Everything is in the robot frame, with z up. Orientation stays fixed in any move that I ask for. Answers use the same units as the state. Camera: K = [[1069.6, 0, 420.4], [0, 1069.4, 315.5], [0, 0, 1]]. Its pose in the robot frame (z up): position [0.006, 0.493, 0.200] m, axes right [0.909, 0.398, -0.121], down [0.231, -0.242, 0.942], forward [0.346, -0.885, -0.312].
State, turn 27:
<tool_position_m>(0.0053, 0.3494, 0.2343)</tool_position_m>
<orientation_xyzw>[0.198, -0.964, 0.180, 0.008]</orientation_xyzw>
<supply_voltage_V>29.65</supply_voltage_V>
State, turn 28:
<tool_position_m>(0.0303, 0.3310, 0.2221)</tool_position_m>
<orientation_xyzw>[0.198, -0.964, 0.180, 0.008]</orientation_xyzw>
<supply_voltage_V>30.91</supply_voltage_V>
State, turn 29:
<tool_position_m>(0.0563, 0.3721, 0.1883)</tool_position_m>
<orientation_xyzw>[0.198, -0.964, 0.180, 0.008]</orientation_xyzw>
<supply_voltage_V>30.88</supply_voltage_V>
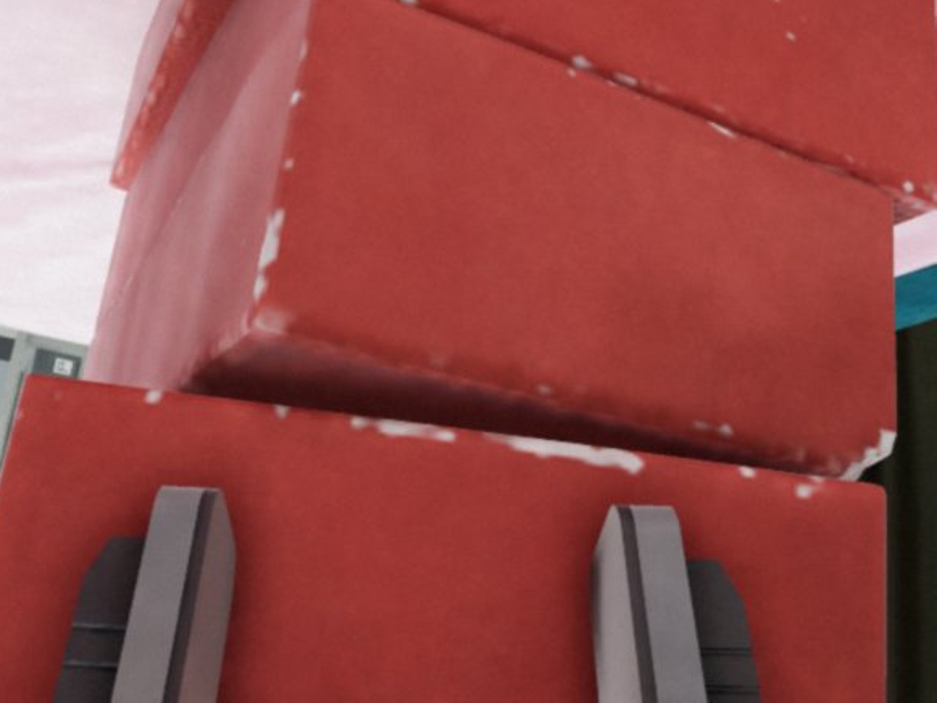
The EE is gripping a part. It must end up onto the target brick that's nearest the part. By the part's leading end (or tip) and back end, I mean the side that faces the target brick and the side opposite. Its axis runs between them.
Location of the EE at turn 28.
(0.0303, 0.3310, 0.2221)
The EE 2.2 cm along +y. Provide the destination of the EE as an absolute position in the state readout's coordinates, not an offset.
(0.0563, 0.3941, 0.1883)
